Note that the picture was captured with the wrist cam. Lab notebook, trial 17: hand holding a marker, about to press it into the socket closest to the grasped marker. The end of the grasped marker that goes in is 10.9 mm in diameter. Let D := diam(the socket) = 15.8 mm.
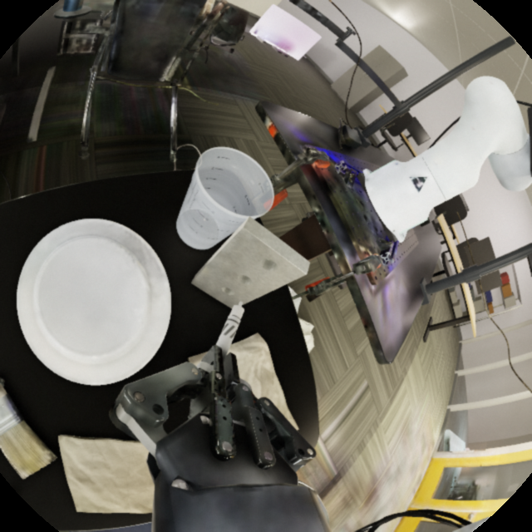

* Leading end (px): (241, 301)
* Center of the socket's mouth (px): (245, 280)
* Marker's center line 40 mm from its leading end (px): (225, 339)
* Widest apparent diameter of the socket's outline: 16 px
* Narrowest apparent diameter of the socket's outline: 8 px
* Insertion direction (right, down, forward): [0.31, -0.76, 0.57]
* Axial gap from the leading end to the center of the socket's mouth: 23 mm
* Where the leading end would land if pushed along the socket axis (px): (250, 282)
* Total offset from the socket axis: 6 mm
